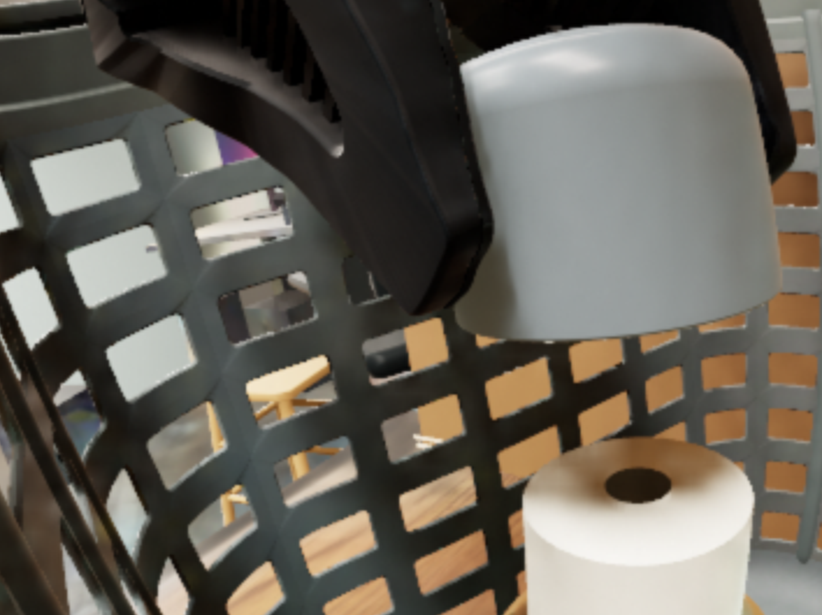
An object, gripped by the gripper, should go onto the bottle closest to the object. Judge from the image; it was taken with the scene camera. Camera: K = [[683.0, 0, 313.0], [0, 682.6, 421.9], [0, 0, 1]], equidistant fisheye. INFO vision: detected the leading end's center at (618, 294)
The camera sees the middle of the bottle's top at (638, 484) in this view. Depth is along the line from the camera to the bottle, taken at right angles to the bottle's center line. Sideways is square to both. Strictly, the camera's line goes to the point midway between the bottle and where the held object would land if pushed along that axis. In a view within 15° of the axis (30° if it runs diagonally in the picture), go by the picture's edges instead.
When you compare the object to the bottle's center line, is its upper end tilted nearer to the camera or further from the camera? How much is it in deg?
3° further

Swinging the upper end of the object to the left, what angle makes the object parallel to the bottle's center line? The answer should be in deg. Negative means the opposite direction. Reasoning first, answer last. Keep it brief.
Leading end at (618, 294)
20 mm back along its center line: (582, 96)
If it were straight, that would be at (592, 94)
The difference has a component of 10.3 px to the left
At about 10.12 px/mm, that's 10.3 / 10.12 = 1.0 mm
Its upper end leans asin(1.0 / 20) = 3° that way, so its leading end points to the right
Answer: -3

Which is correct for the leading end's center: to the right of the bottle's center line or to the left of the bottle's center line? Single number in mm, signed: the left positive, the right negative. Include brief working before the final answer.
Leading end at (618, 294), bottle at (638, 484)
Gap along the axis ≈ 22.8 mm
Pushed straight on, it lands at (627, 489)
Its miss has a component of 11.6 px to the left
Scale that way ≈ 8.44 px/mm
Offset = 11.6 / 8.44 = 1.4 mm
Answer: 1.4
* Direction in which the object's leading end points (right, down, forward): [0.24, 0.92, 0.31]
